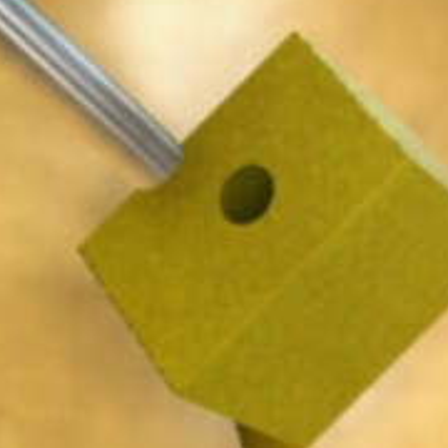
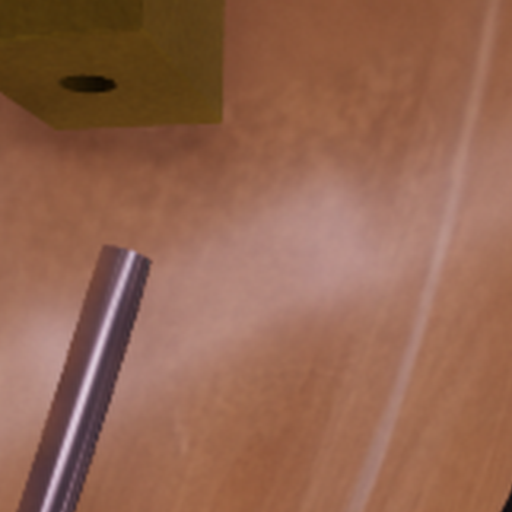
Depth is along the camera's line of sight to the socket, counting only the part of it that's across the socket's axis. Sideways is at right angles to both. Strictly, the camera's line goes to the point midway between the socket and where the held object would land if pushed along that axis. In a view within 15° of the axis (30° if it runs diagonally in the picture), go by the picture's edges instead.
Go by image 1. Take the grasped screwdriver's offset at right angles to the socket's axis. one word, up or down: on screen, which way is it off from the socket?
down
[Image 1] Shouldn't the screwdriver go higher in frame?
Yes
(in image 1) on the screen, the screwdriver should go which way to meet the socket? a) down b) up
b
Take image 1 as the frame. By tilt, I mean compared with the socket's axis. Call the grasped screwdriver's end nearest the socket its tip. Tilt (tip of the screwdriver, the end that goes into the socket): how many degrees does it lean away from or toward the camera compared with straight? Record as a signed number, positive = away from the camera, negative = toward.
-11°
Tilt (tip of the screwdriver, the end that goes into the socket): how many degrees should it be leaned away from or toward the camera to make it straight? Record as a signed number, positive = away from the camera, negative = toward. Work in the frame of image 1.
11°
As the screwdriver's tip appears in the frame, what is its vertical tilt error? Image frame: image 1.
Tip tilted down
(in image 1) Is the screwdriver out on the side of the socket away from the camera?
No
